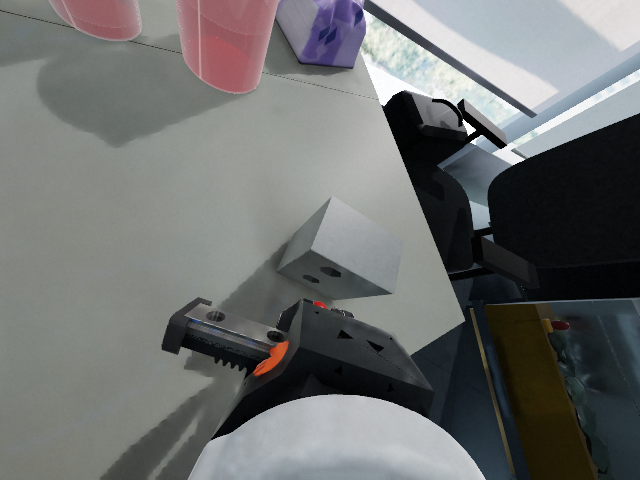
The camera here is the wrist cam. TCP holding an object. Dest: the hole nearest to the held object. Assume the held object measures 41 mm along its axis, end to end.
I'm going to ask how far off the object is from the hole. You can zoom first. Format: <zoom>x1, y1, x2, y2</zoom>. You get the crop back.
<zoom>270, 230, 370, 330</zoom>
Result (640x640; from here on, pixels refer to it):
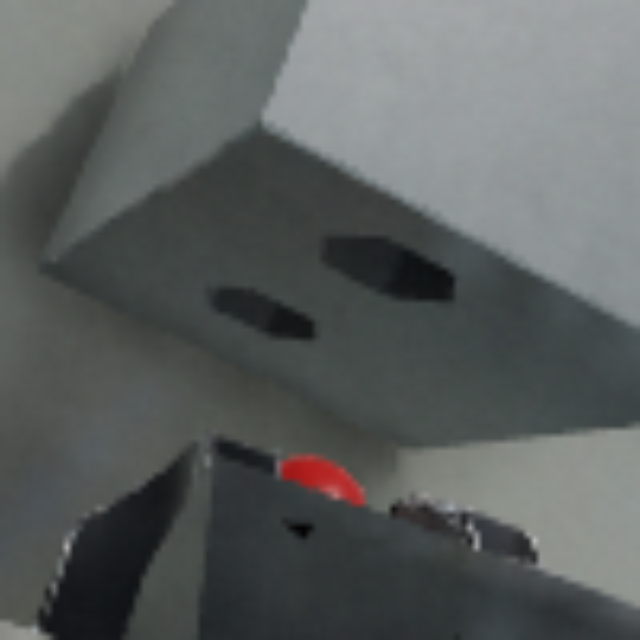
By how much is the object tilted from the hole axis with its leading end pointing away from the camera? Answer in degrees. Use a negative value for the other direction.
5
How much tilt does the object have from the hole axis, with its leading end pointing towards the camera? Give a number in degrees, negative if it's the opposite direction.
-5
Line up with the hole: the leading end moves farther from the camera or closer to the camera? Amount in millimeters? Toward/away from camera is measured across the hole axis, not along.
Can't tell exactly from this view: probably between 9.0 mm closer and 1.0 mm farther. I'd look again from closer, or from another side.
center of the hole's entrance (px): (385, 268)
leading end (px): (322, 461)
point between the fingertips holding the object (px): (312, 484)
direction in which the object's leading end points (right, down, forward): [0.27, -0.81, 0.53]
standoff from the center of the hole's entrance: 23.0 mm
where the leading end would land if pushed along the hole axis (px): (384, 277)
